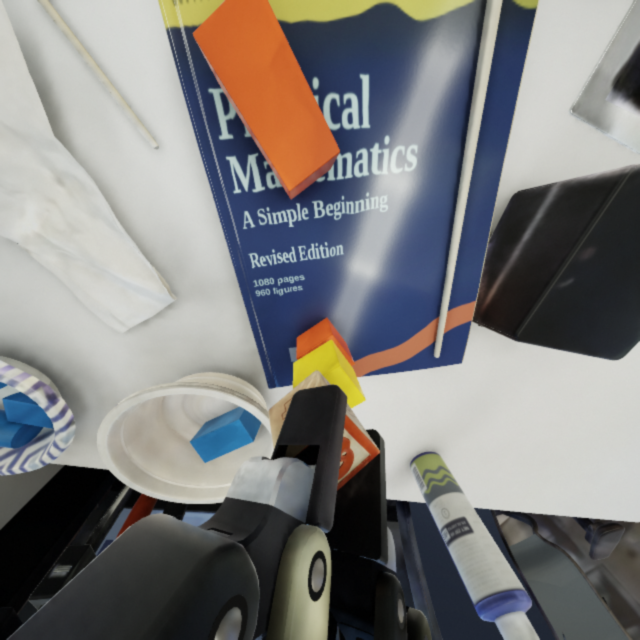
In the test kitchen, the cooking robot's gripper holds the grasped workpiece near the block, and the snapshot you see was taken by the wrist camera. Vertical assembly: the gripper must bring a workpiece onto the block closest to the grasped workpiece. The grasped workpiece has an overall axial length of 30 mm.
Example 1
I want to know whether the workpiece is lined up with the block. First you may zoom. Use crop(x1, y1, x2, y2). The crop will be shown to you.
crop(220, 300, 410, 490)
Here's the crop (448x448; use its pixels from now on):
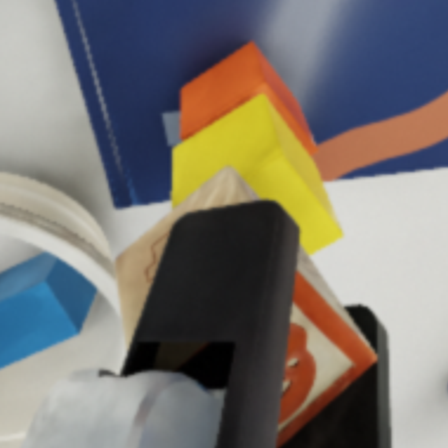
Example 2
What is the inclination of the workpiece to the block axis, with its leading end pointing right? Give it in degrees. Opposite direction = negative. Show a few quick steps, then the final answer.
Leading end at [212, 250]
10 mm back along its center line: [226, 285]
If it were straight, that would be at [214, 291]
The difference has a component of 12.7 px right
At about 5.26 px/mm, that's 12.7 / 5.26 = 2.4 mm
Its rear end leans asin(2.4 / 10) = 14° that way, so its leading end points left
Answer: -14
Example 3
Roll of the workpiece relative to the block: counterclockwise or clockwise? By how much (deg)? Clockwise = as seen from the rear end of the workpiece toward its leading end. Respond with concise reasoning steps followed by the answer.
Across its leading end, its midline runs from [156, 298] to [266, 204]
Matched to the block, that would run from [155, 297] to [267, 204]
So it's rolled about 1° counterclockwise
Answer: 1 degree counterclockwise
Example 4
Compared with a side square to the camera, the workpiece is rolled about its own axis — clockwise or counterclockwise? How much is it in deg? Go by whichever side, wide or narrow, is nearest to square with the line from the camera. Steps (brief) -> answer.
Across its leading end, its midline runs from [156, 298] to [266, 204]
Square to the camera, that would run from [145, 284] to [275, 218]
So it's rolled about 18° counterclockwise
Answer: 18 degrees counterclockwise
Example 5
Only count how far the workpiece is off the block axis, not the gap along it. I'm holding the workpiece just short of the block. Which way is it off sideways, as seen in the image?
Left.
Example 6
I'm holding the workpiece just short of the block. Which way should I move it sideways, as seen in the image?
Right.
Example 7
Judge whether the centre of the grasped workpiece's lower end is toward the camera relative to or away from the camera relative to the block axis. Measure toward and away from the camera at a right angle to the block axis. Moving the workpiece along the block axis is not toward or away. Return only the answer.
toward
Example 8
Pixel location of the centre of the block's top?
[260, 231]
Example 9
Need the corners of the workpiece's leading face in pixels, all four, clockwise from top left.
[109, 259], [227, 160], [300, 242], [197, 331]
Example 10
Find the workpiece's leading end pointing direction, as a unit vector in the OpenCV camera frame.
[-0.32, -0.29, 0.90]
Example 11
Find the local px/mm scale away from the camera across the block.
3.3
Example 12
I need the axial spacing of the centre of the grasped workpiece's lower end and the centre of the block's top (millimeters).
9.2
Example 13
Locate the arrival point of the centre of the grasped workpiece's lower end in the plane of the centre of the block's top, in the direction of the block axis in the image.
[210, 219]
